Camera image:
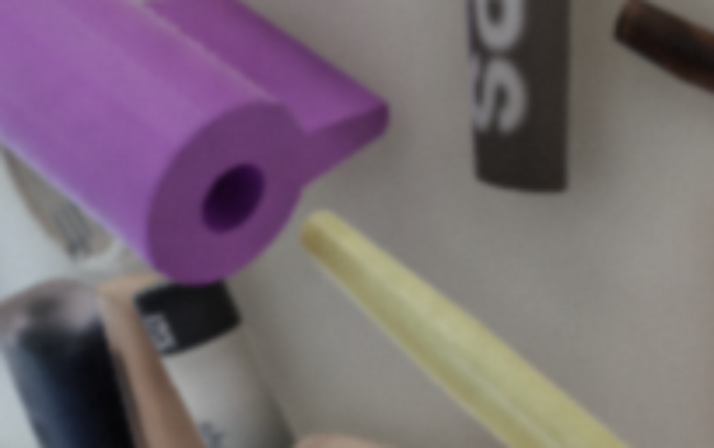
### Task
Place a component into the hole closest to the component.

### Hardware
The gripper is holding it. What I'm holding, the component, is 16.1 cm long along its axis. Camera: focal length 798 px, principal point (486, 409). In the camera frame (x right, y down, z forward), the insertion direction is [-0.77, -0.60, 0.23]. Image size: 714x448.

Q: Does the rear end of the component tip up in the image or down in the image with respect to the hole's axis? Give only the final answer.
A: Down
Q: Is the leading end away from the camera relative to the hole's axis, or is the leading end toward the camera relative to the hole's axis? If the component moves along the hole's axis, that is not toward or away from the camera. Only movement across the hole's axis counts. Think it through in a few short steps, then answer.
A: Leading end at (312, 226), hole at (234, 199)
Gap along the axis ≈ 11.2 mm
Pushed straight in, it lands at (262, 188)
Its miss has a component of 16.1 px away from the camera
Scale that way ≈ 3.94 px/mm
Offset = 16.1 / 3.94 = 4.1 mm
=> Away
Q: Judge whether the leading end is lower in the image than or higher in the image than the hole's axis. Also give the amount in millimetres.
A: 4.0 mm higher
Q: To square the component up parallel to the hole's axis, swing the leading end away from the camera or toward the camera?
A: Toward
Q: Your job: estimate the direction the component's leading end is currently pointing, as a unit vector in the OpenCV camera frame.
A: [-0.73, -0.62, 0.28]
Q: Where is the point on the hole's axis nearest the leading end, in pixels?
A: (285, 238)
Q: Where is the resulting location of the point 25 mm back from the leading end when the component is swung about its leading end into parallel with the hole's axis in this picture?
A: (432, 318)
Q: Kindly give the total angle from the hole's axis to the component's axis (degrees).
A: 4
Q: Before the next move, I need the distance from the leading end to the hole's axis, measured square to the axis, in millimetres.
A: 5.7
